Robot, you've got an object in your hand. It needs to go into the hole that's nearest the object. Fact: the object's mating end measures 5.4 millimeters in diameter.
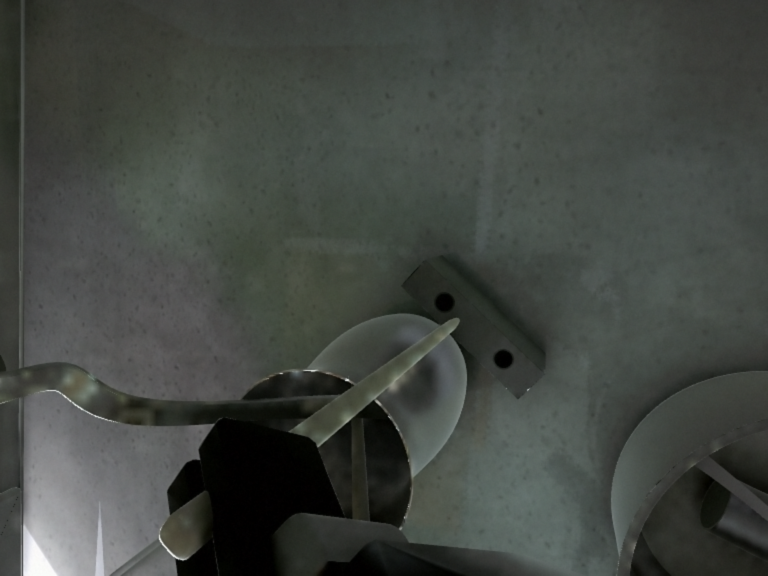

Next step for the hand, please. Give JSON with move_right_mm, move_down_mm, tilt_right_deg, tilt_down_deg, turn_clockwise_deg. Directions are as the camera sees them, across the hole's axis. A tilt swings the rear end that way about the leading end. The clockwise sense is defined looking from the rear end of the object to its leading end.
{"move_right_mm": -8.8, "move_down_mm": -7.8, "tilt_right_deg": 2, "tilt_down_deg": 1, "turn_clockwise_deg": 0}
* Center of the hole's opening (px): (444, 302)
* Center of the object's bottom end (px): (457, 320)
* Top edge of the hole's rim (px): (444, 293)
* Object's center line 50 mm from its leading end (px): (437, 336)
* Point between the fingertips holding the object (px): (244, 458)
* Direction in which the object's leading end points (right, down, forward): [0.30, -0.09, 0.95]
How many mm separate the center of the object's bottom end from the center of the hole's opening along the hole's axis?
Unclear from nearly end-on: roughly 0 to 28 mm. A look from the side would settle it.
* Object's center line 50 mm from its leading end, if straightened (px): (440, 337)
